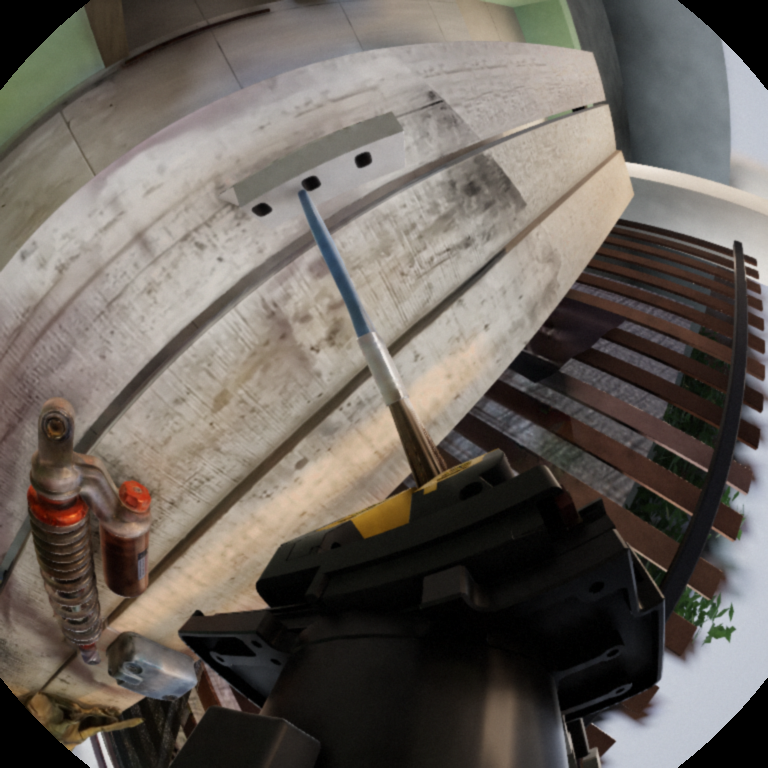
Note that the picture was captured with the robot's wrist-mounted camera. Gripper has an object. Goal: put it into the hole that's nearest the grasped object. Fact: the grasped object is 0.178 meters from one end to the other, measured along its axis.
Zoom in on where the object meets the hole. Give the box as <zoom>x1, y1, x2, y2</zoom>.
<zoom>240, 150, 340, 250</zoom>
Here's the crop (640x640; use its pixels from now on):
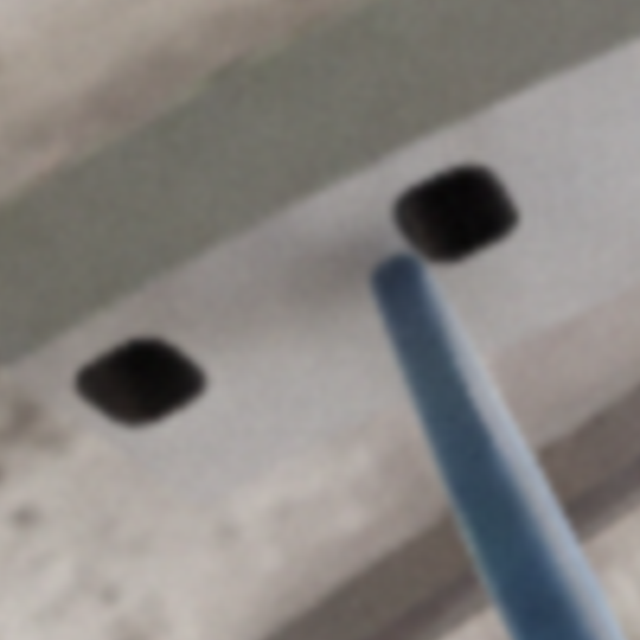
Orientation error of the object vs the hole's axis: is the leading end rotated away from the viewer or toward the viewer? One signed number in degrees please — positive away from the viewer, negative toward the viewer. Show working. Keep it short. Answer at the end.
If it were straight, the object would be seen about 59° from end-on
It's seen about 47° from end-on
Its rear end leans 59 - 47 = 12° toward the viewer, so its leading end points away from the viewer
Answer: 12
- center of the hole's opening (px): (456, 215)
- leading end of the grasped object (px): (392, 261)
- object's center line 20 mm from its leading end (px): (459, 405)
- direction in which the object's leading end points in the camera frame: [-0.41, -0.90, 0.11]
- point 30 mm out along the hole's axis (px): (571, 471)
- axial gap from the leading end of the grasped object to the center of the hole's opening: 0.9 mm
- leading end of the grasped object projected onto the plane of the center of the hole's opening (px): (388, 253)
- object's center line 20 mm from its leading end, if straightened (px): (464, 428)
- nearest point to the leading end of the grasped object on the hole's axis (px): (460, 222)
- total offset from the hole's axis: 7.3 mm
